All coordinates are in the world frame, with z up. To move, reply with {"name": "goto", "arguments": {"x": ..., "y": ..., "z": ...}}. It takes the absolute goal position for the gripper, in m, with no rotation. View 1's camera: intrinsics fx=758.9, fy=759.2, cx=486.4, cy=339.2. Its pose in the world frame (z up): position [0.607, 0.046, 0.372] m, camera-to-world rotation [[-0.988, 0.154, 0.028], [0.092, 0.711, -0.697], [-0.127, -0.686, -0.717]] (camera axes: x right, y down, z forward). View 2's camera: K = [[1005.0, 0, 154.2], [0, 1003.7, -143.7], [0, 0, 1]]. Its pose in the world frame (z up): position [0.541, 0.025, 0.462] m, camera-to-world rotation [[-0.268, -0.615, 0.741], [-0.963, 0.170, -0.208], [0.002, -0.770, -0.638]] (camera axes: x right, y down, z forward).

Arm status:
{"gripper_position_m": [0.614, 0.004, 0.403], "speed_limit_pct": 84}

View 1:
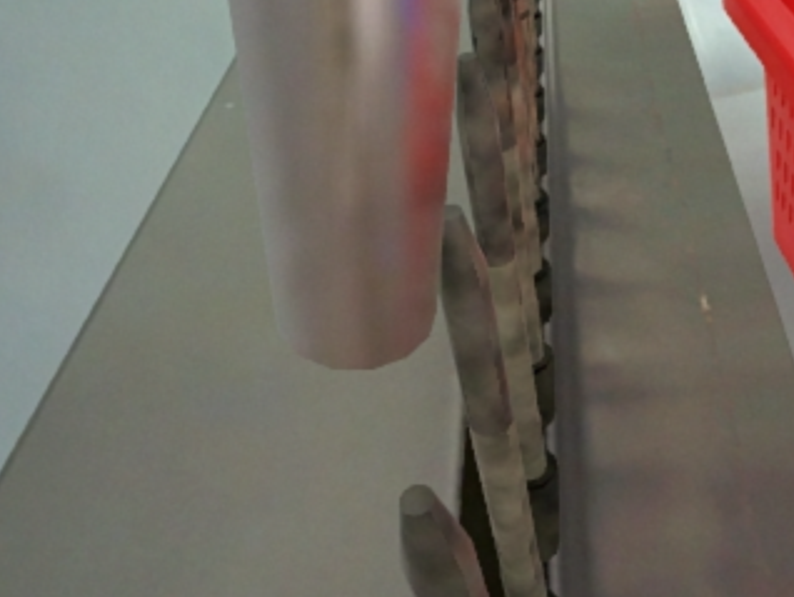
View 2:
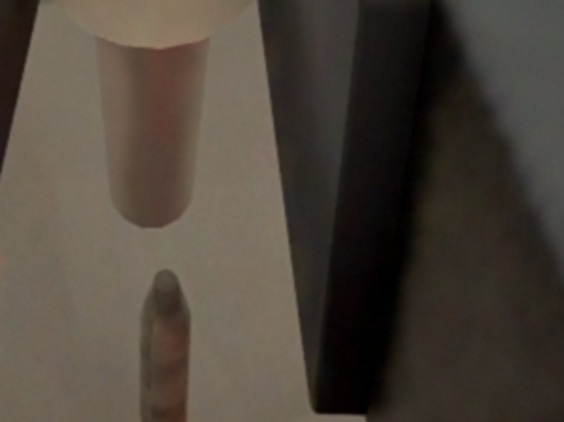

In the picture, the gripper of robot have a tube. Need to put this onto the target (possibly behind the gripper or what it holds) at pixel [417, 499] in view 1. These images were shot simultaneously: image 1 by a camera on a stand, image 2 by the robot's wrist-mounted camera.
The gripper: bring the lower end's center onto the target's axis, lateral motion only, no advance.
{"name": "goto", "arguments": {"x": 0.615, "y": 0.001, "z": 0.403}}
